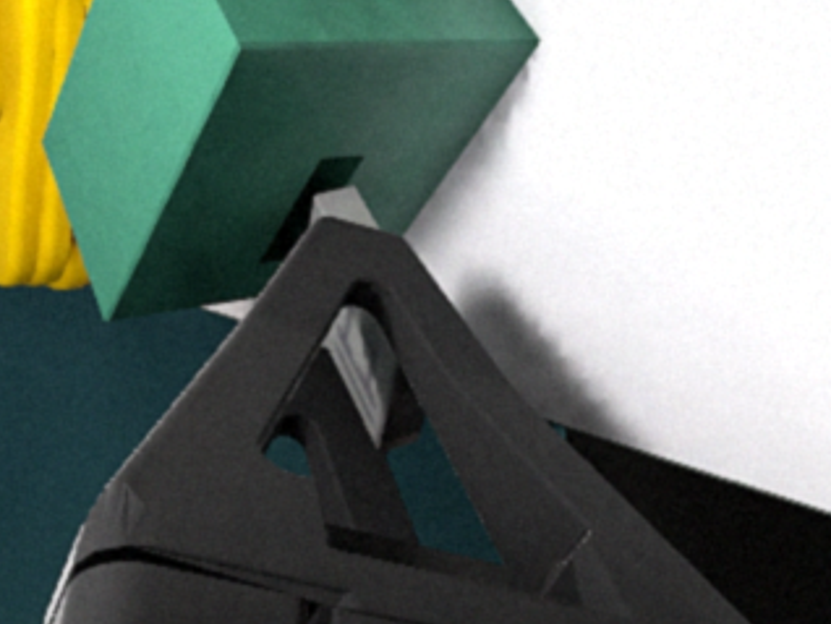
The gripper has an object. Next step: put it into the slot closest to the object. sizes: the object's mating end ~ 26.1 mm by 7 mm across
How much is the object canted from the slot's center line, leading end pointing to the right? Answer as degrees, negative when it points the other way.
0

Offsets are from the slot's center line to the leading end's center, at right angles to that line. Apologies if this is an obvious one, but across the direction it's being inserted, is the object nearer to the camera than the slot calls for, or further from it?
further

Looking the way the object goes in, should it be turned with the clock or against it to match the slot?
With it

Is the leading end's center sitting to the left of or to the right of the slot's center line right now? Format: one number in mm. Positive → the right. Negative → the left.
0.1

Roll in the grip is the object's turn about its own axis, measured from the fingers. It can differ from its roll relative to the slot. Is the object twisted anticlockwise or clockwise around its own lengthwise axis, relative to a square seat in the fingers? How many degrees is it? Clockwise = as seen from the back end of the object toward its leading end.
anticlockwise, 16°

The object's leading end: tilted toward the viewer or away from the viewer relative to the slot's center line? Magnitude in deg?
away, 6°

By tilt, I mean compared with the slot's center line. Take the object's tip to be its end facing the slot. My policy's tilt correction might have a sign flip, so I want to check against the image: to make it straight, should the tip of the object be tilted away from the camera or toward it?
The tip should be tilted toward the camera.
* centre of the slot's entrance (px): (310, 211)
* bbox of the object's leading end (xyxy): [298, 184, 353, 289]
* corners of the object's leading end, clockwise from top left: (313, 193), (353, 184), (335, 279), (298, 289)
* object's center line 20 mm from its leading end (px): (373, 336)
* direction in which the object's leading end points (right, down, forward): [-0.37, -0.66, 0.66]
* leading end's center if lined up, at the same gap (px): (320, 232)
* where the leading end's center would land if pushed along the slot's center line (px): (314, 218)
